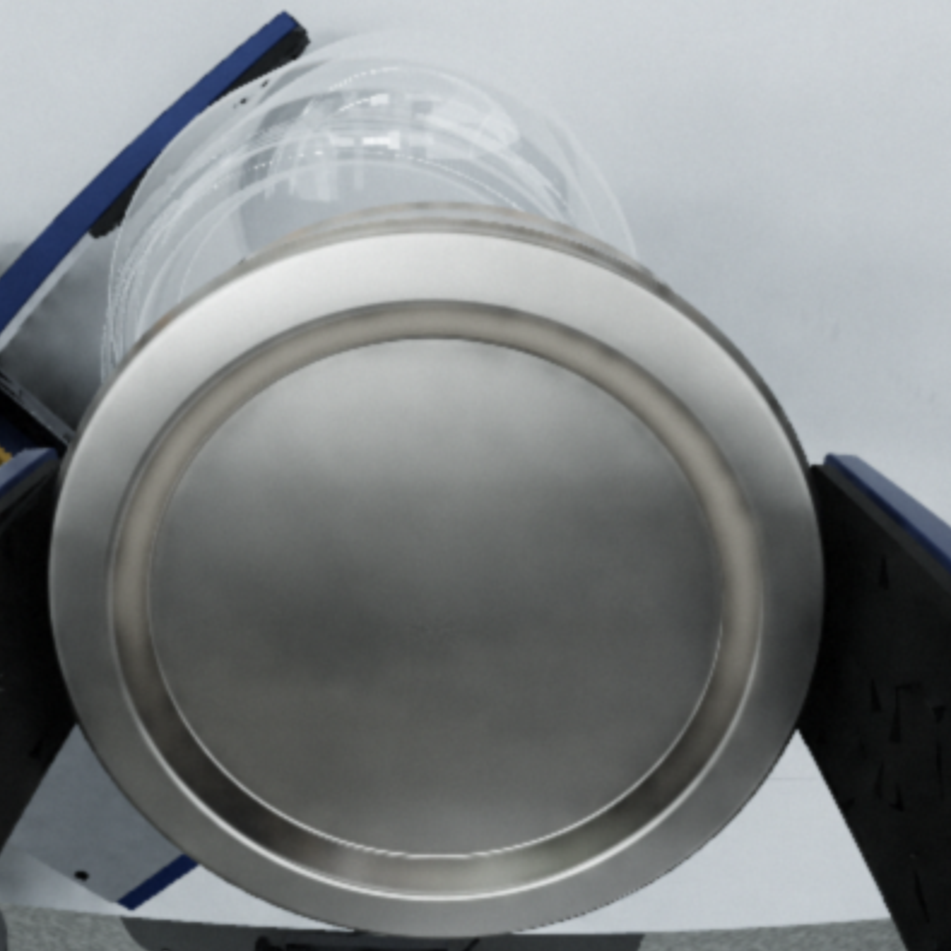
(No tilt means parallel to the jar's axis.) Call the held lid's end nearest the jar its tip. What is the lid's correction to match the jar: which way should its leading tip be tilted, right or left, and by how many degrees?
Left, 1.6 degrees
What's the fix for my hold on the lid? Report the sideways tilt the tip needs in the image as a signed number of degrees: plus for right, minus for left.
-1.6°
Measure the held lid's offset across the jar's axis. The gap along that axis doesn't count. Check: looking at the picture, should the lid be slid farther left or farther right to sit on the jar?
Farther left
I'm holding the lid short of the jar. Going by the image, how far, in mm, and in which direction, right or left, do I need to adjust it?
12 mm, left
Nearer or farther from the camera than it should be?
farther
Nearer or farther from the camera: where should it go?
nearer
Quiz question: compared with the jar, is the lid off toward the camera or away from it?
Away from it
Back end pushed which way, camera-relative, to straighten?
Away from the camera.
